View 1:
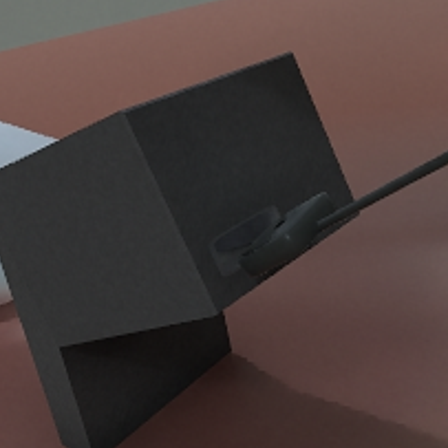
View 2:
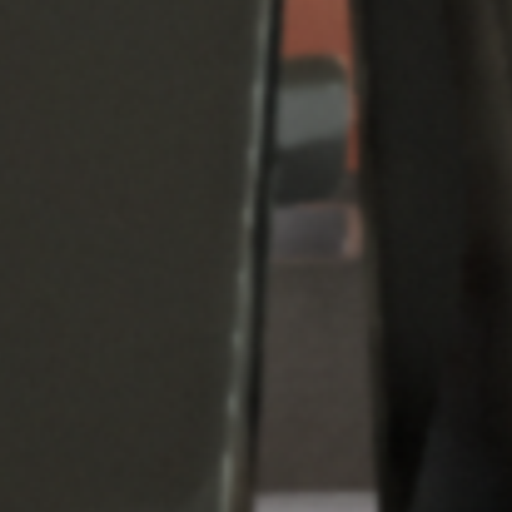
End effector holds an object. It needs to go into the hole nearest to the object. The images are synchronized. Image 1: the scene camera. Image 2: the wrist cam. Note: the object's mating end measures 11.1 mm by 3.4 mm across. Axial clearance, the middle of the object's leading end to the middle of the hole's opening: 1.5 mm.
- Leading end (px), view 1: x=261, y=249
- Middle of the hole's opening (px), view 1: x=250, y=239
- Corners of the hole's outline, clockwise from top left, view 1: x=211, y=242, x=271, y=207, x=284, y=237, x=227, y=274
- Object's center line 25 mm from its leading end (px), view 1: x=396, y=176
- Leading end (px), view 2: x=256, y=196
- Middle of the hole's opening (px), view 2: x=250, y=233
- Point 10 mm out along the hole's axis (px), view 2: x=252, y=102
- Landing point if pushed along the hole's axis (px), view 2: x=256, y=215
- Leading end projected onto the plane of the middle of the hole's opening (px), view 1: x=253, y=251

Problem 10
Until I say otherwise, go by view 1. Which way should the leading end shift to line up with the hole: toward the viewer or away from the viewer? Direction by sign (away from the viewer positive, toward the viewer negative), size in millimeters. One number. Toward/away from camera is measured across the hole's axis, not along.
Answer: -0.1

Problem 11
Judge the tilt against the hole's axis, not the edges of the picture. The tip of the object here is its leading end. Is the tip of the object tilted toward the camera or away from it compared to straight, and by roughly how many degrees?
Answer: Away from the camera, 5°

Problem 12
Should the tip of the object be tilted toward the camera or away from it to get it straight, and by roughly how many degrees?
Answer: Toward the camera, 5°

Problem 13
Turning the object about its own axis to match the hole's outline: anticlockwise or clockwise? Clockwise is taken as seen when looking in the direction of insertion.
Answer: Clockwise

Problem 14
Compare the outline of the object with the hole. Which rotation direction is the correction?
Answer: Clockwise

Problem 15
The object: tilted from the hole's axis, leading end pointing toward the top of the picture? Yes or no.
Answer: No

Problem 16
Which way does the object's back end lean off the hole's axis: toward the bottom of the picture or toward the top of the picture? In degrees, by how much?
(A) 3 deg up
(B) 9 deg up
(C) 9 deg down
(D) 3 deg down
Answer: B

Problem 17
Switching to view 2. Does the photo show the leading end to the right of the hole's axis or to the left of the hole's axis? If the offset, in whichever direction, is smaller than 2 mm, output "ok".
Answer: ok
